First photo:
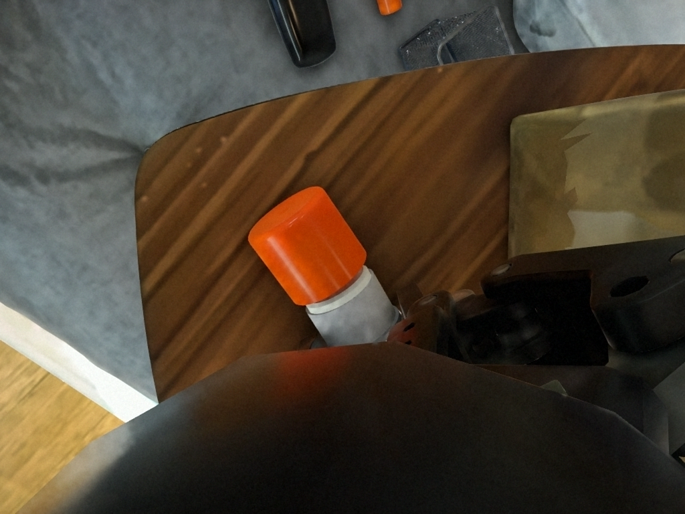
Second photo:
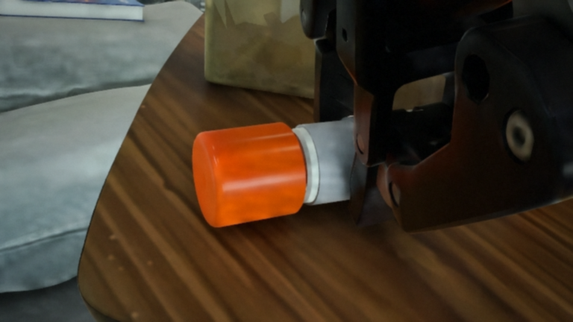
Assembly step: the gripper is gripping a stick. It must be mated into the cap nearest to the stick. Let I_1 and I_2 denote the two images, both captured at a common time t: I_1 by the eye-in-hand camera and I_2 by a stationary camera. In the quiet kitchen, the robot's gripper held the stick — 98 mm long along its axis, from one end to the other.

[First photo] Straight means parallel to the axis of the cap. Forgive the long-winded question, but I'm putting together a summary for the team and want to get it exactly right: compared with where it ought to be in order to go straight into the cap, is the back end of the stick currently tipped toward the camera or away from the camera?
Toward
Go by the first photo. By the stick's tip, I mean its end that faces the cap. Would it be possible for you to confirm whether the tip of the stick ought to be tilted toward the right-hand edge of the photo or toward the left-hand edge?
It ought to be tilted toward the left-hand edge.
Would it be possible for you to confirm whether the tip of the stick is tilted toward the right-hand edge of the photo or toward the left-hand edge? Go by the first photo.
It is tilted toward the right-hand edge.
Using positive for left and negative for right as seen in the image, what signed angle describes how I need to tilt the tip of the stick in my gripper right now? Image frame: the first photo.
4°
